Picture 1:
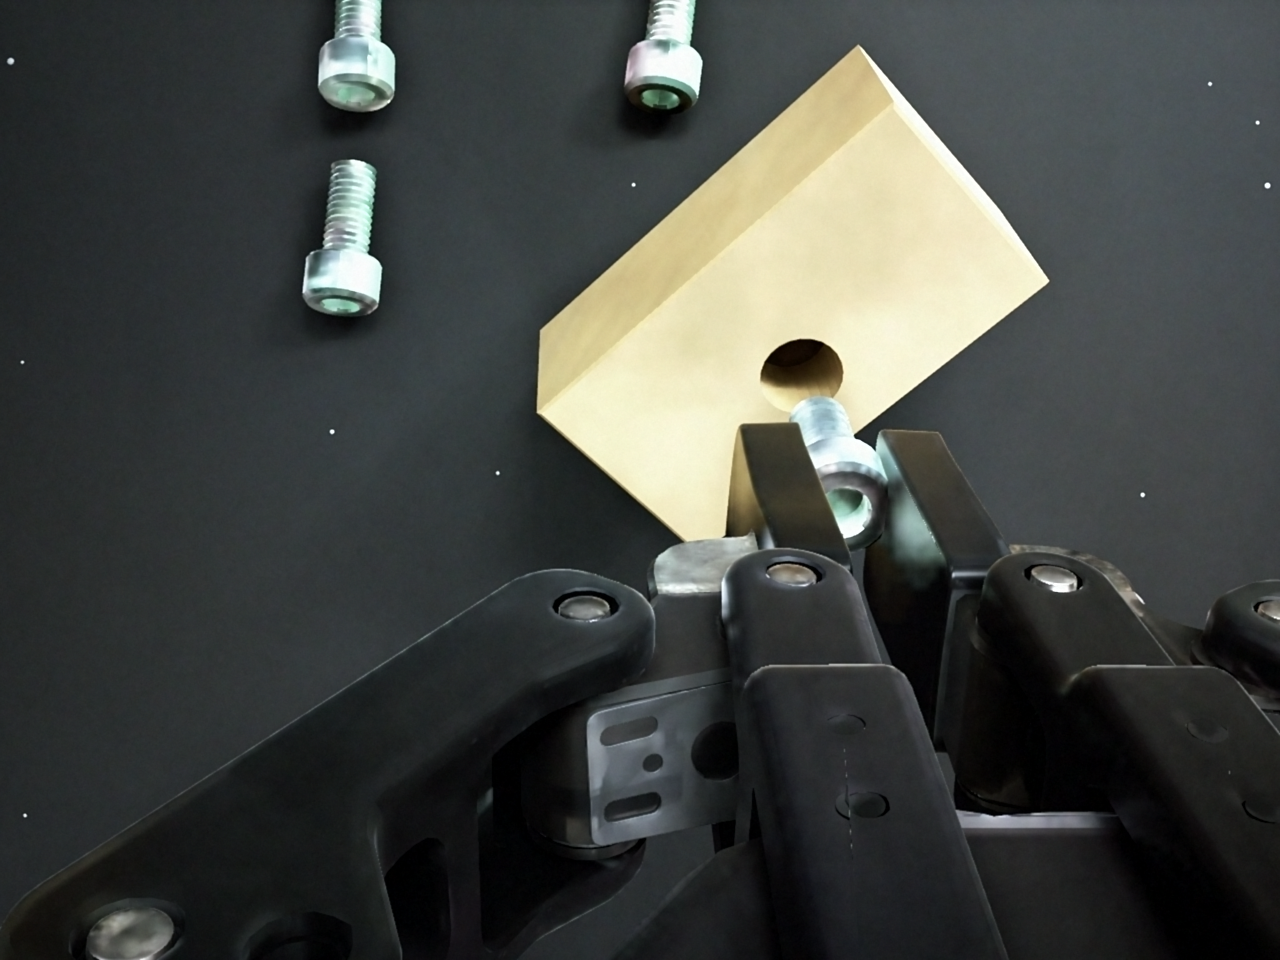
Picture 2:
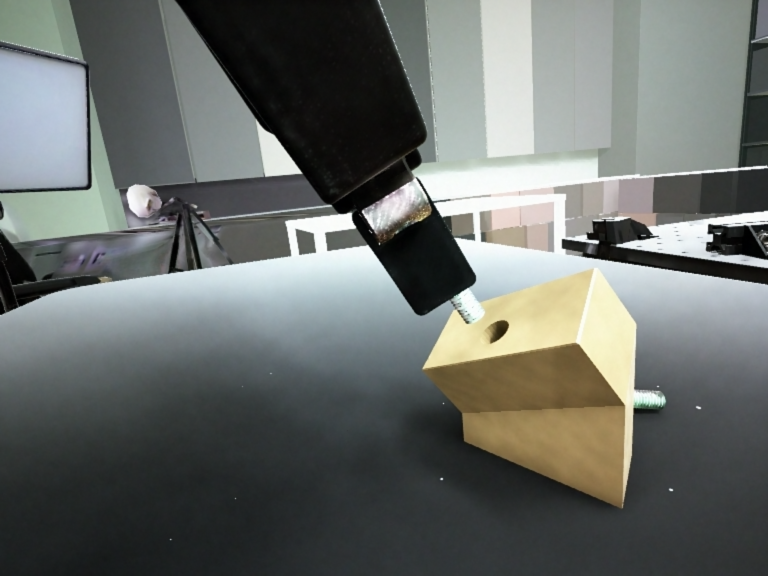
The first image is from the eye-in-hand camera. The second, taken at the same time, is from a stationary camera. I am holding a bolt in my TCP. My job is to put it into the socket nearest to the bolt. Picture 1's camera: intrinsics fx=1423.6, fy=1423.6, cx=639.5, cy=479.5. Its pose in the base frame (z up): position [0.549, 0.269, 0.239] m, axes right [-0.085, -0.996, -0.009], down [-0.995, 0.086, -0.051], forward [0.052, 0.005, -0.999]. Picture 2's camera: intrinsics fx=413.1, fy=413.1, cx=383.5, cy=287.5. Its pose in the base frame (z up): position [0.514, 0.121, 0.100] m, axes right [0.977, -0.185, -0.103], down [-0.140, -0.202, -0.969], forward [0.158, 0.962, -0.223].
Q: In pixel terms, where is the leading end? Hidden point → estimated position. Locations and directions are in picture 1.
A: (817,423)
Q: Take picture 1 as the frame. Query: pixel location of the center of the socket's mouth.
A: (801,376)
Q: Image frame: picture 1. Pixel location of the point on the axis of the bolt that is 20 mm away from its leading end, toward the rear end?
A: (838,496)
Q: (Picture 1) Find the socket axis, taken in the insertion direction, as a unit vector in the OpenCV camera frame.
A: [-0.04, -0.53, 0.85]
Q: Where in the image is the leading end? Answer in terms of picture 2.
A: (474,316)
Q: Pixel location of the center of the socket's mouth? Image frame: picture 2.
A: (494,332)
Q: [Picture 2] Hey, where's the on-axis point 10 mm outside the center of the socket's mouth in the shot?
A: (477,311)
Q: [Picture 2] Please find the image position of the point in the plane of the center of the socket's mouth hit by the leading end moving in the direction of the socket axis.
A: (491,336)
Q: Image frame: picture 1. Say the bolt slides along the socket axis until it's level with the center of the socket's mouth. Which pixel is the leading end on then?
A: (807,387)
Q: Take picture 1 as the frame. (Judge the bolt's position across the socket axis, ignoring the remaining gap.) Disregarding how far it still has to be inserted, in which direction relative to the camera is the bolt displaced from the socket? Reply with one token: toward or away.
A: away
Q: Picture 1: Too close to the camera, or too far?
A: Too far.
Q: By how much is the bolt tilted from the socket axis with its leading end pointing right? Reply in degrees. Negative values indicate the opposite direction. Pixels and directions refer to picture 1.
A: 0
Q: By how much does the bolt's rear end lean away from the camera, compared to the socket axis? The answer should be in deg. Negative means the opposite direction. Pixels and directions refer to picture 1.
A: -5
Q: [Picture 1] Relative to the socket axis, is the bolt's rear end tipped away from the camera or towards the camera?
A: Towards
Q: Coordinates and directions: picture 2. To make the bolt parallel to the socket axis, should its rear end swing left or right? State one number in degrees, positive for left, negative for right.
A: 4
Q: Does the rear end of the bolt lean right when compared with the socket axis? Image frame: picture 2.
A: Yes
